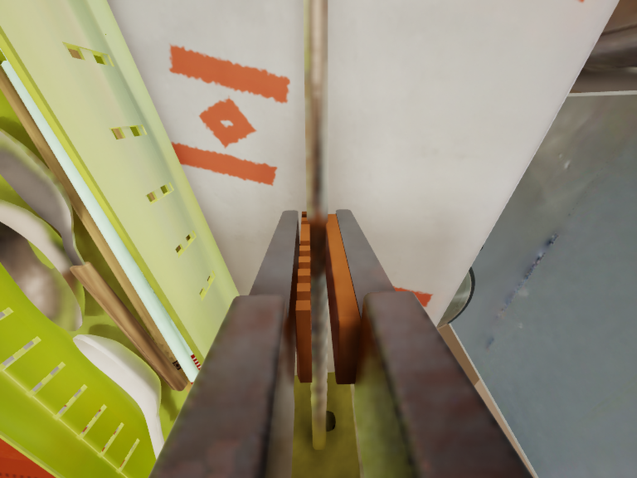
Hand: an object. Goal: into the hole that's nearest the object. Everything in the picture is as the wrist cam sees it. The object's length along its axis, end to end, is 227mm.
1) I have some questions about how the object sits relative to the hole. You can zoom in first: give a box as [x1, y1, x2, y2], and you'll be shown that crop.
[260, 358, 380, 478]
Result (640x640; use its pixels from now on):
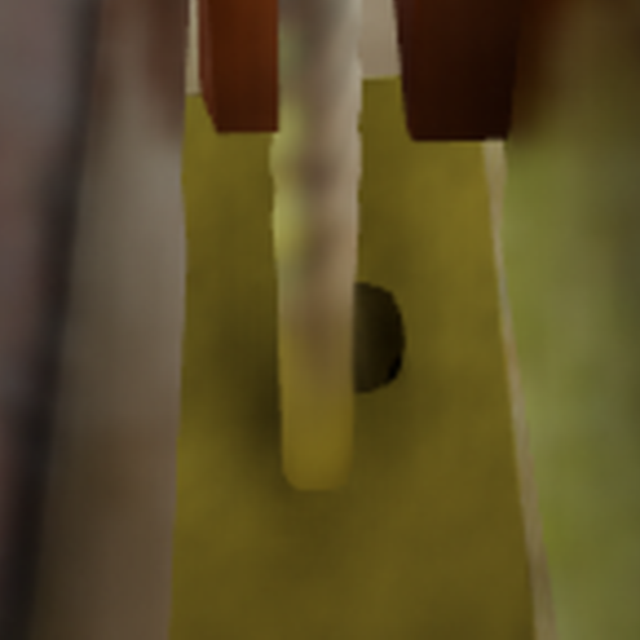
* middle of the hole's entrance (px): (360, 337)
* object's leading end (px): (317, 456)
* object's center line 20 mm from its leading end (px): (316, 286)
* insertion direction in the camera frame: [0.20, 0.66, 0.73]
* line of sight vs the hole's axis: 12 degrees
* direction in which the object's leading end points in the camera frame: [0.00, 0.91, 0.42]

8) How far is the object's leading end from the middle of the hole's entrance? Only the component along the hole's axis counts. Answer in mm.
Unclear from nearly end-on: roughly 0 to 15 mm. A look from the side would help.
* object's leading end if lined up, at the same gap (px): (353, 330)
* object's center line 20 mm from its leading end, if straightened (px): (257, 428)
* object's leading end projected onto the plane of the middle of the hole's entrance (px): (325, 459)

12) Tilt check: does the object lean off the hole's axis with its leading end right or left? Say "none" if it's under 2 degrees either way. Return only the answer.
left

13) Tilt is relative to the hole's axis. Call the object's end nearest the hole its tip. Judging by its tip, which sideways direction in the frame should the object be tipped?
Right

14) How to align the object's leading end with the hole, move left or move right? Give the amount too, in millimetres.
3 mm right

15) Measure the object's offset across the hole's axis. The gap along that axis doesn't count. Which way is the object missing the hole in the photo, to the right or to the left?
It's missing it to the left.

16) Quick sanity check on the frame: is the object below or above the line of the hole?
Below

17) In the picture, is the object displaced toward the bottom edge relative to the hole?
Yes

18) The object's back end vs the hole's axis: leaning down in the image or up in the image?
up

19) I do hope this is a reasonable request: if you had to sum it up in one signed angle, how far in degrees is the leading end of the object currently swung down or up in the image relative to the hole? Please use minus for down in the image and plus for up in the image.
-23°
